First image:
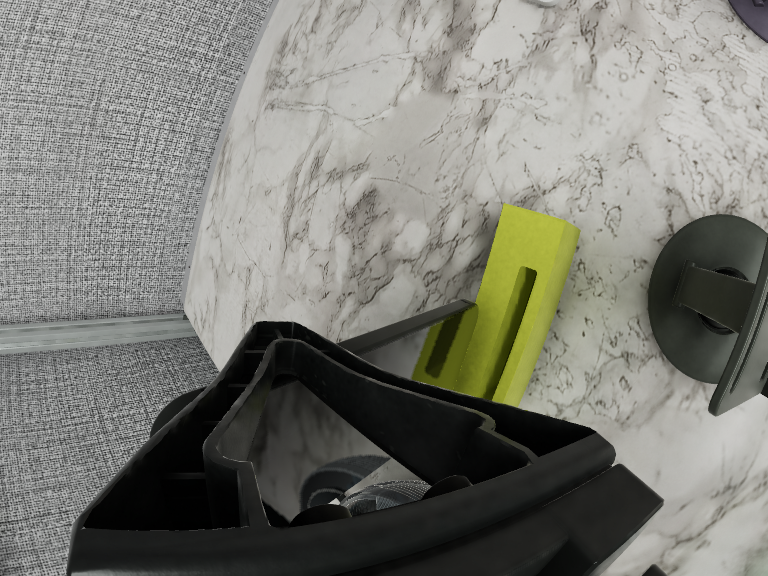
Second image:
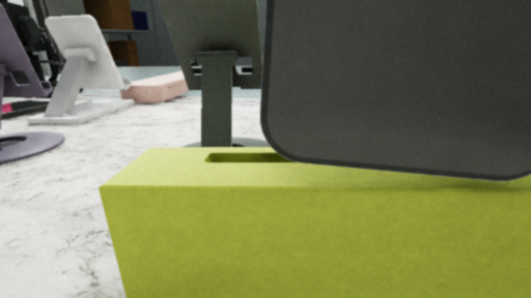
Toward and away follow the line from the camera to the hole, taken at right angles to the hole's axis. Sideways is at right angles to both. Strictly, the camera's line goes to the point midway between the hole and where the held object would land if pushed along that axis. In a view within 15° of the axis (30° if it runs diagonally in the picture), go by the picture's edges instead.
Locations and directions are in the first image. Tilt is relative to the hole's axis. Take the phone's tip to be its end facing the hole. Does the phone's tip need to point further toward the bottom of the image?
Yes
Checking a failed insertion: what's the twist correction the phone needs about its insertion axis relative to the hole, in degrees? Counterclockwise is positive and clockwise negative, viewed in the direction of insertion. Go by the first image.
2°
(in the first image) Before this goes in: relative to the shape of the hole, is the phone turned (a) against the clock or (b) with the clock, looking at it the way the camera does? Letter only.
b
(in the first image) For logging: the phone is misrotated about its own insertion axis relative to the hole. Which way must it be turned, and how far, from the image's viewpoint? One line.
counterclockwise 2 degrees
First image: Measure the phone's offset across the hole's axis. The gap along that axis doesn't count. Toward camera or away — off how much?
27.0 mm away from the camera.
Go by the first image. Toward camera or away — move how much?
27.0 mm toward the camera.
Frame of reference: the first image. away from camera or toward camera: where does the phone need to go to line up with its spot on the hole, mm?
toward camera, 27.0 mm
